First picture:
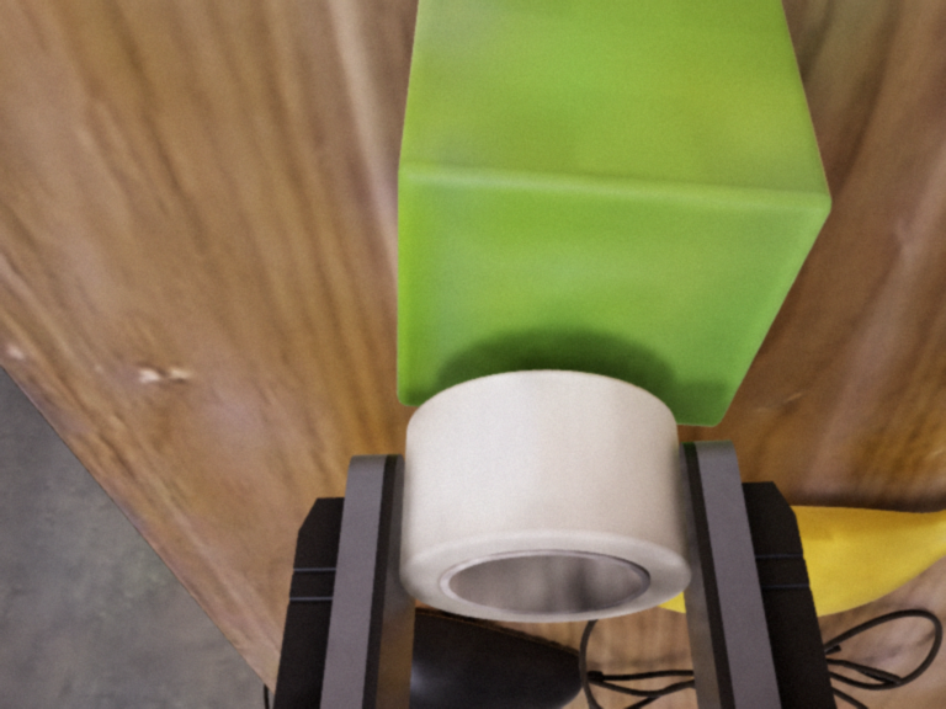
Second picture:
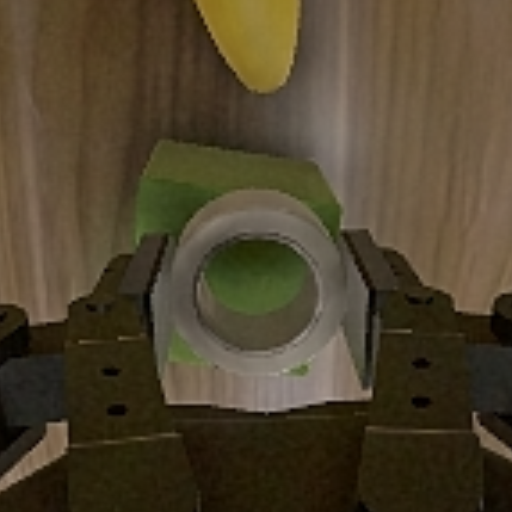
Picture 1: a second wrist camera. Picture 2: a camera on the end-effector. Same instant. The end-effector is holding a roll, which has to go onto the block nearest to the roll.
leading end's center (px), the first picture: (540, 433)
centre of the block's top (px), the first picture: (584, 322)
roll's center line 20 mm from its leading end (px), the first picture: (543, 564)
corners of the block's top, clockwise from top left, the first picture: (397, 172), (839, 205), (720, 431), (396, 409)
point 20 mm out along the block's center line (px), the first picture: (589, 440)
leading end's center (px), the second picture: (255, 265)
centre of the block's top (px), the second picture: (228, 286)
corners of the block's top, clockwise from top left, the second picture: (139, 177), (345, 207), (308, 378), (120, 354)
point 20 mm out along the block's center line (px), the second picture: (228, 320)
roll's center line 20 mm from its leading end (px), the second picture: (257, 291)
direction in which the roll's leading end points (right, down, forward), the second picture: [-0.04, -0.05, 1.00]
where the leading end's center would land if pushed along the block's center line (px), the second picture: (253, 248)
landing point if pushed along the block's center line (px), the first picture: (540, 368)
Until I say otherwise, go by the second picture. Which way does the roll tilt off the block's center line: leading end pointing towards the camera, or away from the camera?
away
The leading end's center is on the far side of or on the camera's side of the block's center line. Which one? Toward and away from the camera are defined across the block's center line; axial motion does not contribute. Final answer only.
camera's side
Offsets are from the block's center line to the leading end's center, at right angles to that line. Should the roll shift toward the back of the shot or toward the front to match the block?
Toward the back
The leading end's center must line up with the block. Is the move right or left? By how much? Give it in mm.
left, 7.4 mm
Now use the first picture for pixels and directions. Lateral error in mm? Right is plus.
-6.8 mm
